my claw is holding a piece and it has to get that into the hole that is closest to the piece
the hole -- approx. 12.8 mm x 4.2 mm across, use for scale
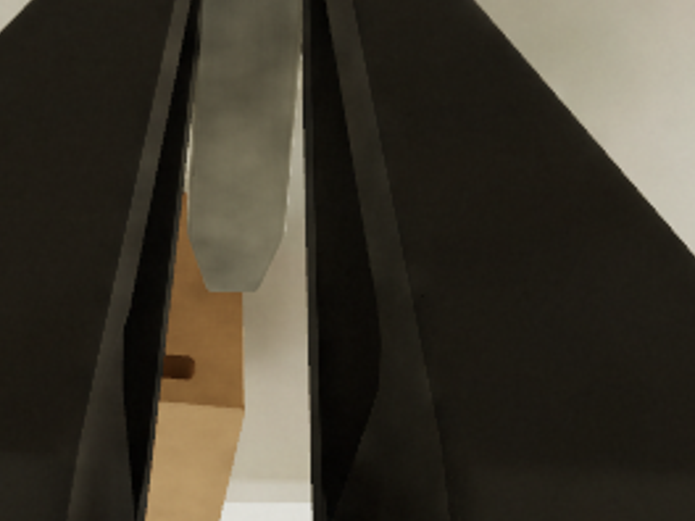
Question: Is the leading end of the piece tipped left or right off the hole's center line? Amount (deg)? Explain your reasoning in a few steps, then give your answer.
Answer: Leading end at [232, 284]
30 mm back along its center line: [243, 115]
If it were straight, that would be at [272, 91]
The difference has a component of 25.4 px left
At about 8.72 px/mm, that's 25.4 / 8.72 = 2.9 mm
Its rear end leans asin(2.9 / 30) = 6° that way, so its leading end points right
So: 6 degrees right
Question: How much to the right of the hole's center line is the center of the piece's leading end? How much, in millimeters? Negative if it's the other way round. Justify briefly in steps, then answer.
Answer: Leading end at [232, 284], hole at [147, 364]
Gap along the axis ≈ 16.0 mm
Pushed straight in, it lands at [213, 375]
Its miss has a component of 67.0 px right
Scale that way ≈ 7.55 px/mm
Offset = 67.0 / 7.55 = 8.9 mm
So: +8.9
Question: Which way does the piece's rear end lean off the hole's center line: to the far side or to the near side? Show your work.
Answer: Leading end at [232, 284]
30 mm back along its center line: [243, 115]
If it were straight, that would be at [272, 91]
The difference has a component of 24.8 px to the near side
At about 4.95 px/mm, that's 24.8 / 4.95 = 5.0 mm
Its rear end leans asin(5.0 / 30) = 10° that way, so its leading end points to the far side
So: Near side
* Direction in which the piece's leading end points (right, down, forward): [-0.07, 0.79, 0.61]
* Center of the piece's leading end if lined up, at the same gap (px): [163, 273]
